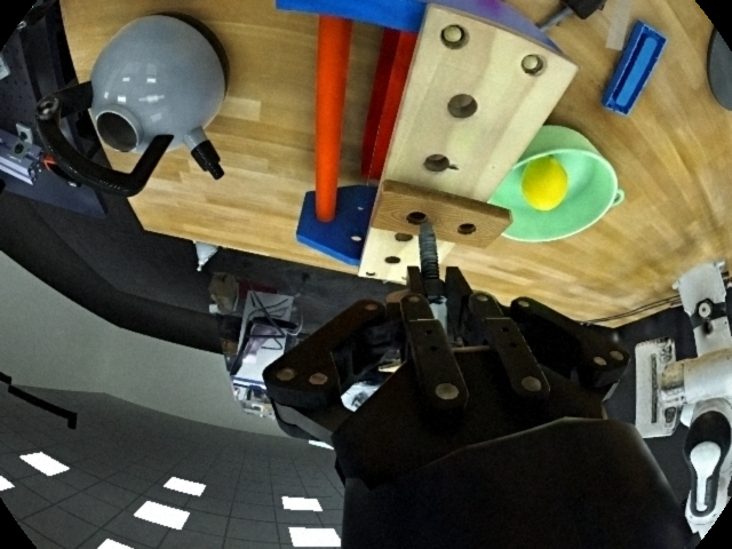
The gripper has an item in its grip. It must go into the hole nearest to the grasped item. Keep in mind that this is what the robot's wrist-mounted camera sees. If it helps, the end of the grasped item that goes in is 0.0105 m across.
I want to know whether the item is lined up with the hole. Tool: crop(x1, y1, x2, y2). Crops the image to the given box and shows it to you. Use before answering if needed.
crop(360, 180, 480, 300)
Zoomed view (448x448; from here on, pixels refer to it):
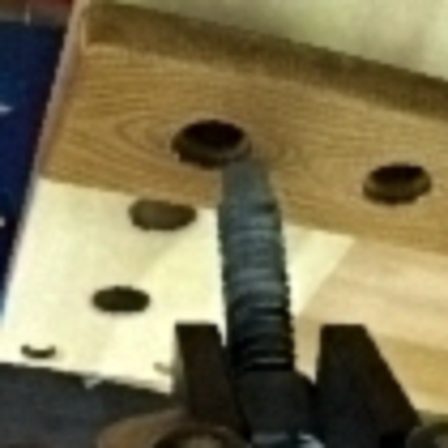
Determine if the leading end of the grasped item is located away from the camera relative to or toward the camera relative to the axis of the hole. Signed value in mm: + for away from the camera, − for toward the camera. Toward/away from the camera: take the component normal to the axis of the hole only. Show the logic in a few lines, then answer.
Leading end at [244, 171], hole at [211, 145]
Gap along the axis ≈ 1.9 mm
Pushed straight in, it lands at [244, 162]
Its miss has a component of 17.8 px away from the camera
Scale that way ≈ 3.31 px/mm
Offset = 17.8 / 3.31 = 5.4 mm
So: 5.4
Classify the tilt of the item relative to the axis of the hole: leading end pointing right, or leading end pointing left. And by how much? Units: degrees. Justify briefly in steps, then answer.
Leading end at [244, 171]
50 mm back along its center line: [267, 440]
If it were straight, that would be at [249, 442]
The difference has a component of 18.3 px right
At about 6.46 px/mm, that's 18.3 / 6.46 = 2.8 mm
Its rear end leans asin(2.8 / 50) = 3° that way, so its leading end points left
So: Left, 3°
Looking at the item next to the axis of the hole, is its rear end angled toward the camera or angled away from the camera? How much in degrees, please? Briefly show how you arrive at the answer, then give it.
Leading end at [244, 171]
50 mm back along its center line: [267, 440]
If it were straight, that would be at [249, 442]
The difference has a component of 1.6 px toward the camera
At about 2.26 px/mm, that's 1.6 / 2.26 = 0.7 mm
Its rear end leans asin(0.7 / 50) = 1° that way, so its leading end points away from the camera
So: Toward, 1°
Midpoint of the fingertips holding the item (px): [265, 383]
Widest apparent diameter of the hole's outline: 77 px
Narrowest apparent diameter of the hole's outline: 45 px
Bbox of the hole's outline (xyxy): [172, 122, 249, 167]
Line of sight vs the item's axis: 55°
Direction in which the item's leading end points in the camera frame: [0.02, -0.90, 0.44]
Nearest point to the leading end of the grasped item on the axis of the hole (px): [211, 154]
